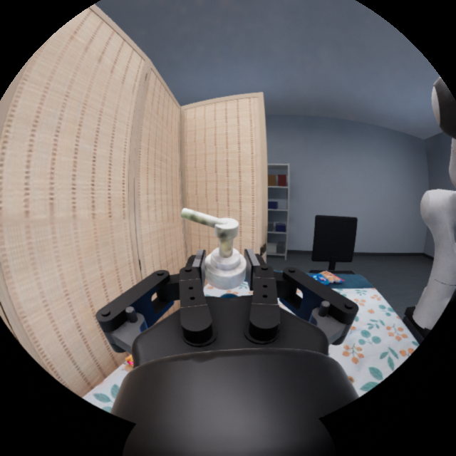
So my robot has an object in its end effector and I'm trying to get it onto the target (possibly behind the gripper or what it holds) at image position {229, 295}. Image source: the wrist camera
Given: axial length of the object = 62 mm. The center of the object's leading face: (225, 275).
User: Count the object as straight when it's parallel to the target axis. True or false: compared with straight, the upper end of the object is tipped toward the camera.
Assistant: True
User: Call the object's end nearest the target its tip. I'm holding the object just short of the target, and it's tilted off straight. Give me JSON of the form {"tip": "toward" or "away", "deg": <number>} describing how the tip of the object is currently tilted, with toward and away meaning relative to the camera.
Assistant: {"tip": "away", "deg": 20}
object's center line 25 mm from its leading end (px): (225, 253)
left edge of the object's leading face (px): (205, 274)
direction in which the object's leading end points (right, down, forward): [-0.03, 0.88, 0.48]
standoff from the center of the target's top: 1.94 cm
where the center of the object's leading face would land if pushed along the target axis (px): (225, 294)
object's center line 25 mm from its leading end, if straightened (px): (225, 248)
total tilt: 20°
